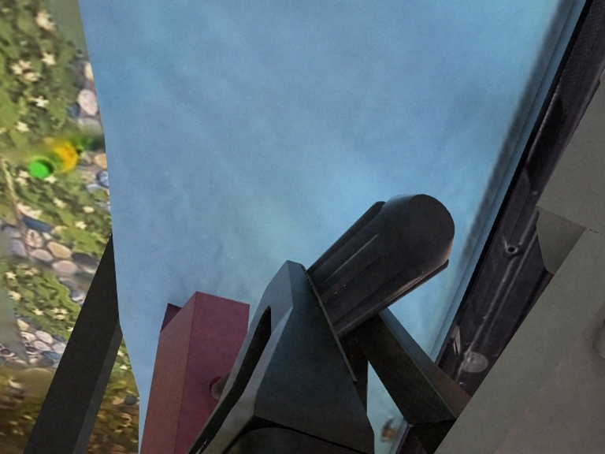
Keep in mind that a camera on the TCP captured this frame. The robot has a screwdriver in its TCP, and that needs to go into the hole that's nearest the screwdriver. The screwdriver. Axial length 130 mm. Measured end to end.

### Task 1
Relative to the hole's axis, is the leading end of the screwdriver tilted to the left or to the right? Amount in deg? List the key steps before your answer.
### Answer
Leading end at (218, 392)
50 mm back along its center line: (276, 345)
If it were straight, that would be at (277, 348)
The difference has a component of 1.7 px to the left
At about 3.06 px/mm, that's 1.7 / 3.06 = 0.6 mm
Its back end leans asin(0.6 / 50) = 1° that way, so its leading end points to the right
=> Right, 1 degree
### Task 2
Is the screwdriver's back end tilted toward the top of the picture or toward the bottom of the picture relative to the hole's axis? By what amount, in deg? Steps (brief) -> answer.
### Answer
Leading end at (218, 392)
50 mm back along its center line: (276, 345)
If it were straight, that would be at (277, 348)
The difference has a component of 2.6 px toward the top of the picture
At about 3.16 px/mm, that's 2.6 / 3.16 = 0.8 mm
Its back end leans asin(0.8 / 50) = 1° that way, so its leading end points toward the bottom of the picture
=> Up, 1 degree
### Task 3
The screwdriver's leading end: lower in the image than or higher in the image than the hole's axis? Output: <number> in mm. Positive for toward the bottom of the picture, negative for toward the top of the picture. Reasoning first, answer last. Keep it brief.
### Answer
Leading end at (218, 392), hole at (220, 387)
Gap along the axis ≈ 1.9 mm
Pushed straight in, it lands at (216, 393)
Its miss has a component of 6.7 px toward the bottom of the picture
Scale that way ≈ 2.72 px/mm
Offset = 6.7 / 2.72 = 2.5 mm
=> +2.5
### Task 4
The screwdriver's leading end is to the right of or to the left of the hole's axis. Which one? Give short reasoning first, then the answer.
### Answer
Leading end at (218, 392), hole at (220, 387)
Gap along the axis ≈ 1.9 mm
Pushed straight in, it lands at (216, 393)
Its miss has a component of 4.0 px to the left
Scale that way ≈ 2.62 px/mm
Offset = 4.0 / 2.62 = 1.5 mm
=> Left
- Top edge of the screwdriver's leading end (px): (218, 383)
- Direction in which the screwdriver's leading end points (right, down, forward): [-0.45, 0.48, 0.75]
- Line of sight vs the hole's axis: 26 degrees
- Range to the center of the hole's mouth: 24.4 cm
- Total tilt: 1 degree
